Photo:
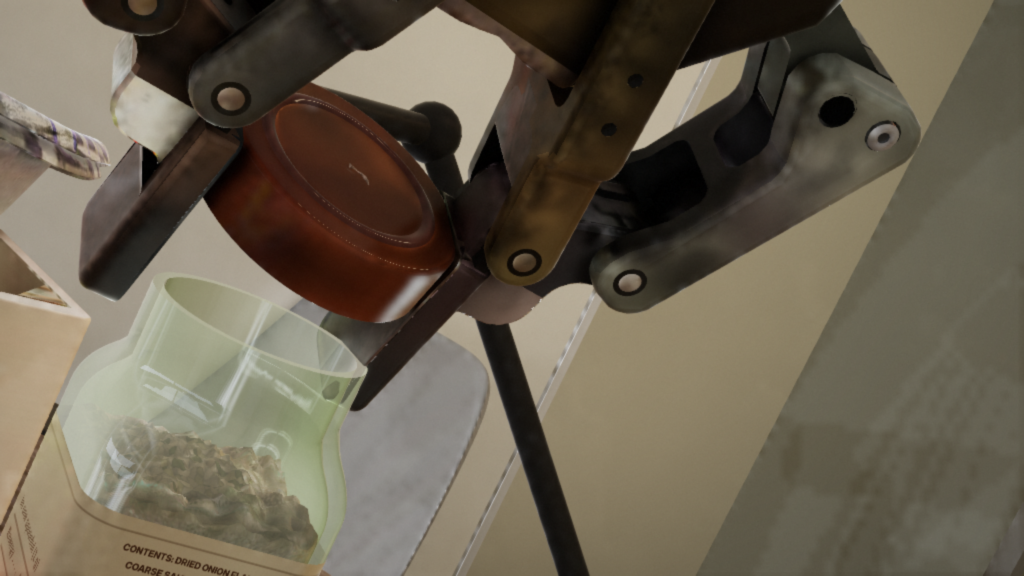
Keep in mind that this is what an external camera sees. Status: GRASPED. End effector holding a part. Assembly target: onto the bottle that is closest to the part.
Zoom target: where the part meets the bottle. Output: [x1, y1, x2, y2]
[80, 0, 540, 460]
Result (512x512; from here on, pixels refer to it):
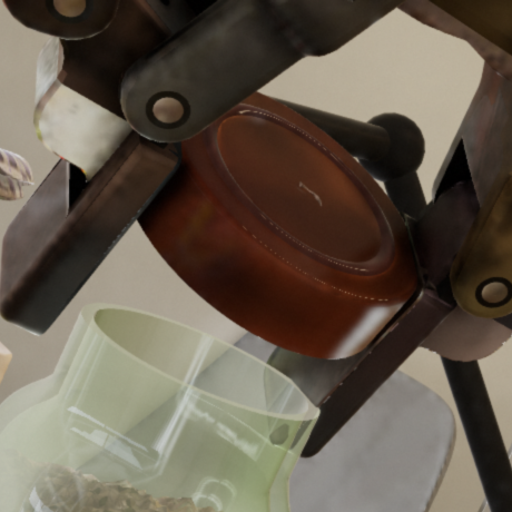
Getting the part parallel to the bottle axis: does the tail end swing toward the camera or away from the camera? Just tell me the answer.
away
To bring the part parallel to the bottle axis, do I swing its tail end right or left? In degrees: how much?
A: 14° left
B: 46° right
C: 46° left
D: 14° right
A
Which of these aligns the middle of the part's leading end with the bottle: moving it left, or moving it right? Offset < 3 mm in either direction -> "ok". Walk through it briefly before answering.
Bottom at (252, 243), bottle at (202, 360)
Gap along the axis ≈ 19.2 mm
Pushed straight on, it lands at (200, 358)
Its miss has a component of 3.0 px left
Scale that way ≈ 6.75 px/mm
Offset = 3.0 / 6.75 = 0.4 mm
Answer: ok
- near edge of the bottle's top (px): (189, 388)
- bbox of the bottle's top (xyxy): [82, 303, 320, 420]
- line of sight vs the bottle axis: 77°
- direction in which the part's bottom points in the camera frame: [-0.63, 0.66, 0.41]
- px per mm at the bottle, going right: 6.8
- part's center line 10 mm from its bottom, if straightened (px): (280, 182)
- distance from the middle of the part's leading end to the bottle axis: 0.6 mm
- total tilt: 24°
